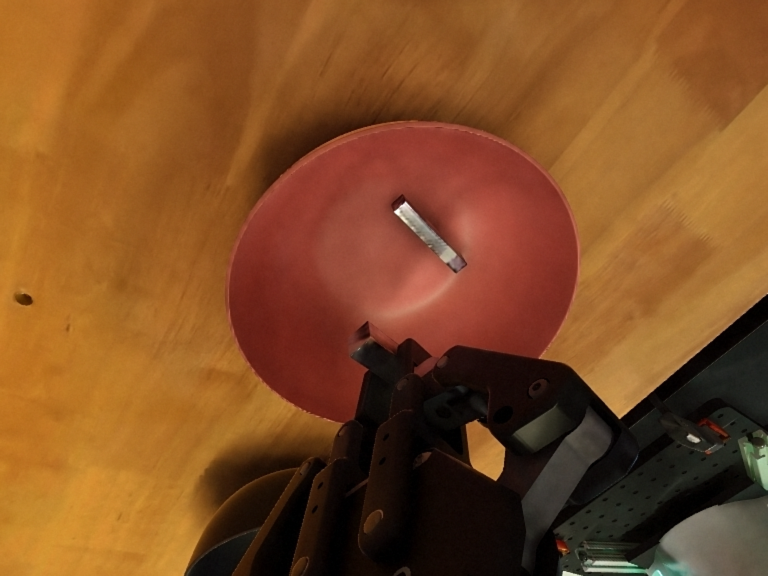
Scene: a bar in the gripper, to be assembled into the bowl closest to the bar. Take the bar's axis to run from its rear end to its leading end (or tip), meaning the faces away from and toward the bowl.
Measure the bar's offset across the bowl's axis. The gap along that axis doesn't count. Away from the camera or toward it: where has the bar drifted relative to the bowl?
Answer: Away from it
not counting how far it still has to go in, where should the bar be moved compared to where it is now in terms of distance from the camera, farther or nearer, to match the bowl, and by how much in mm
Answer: nearer, 14.5 mm
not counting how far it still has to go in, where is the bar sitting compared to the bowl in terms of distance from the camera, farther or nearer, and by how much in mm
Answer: farther, 14.5 mm
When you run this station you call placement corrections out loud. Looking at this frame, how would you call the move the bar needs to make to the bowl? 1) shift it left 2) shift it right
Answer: 2
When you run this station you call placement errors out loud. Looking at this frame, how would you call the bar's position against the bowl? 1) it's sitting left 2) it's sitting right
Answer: 1
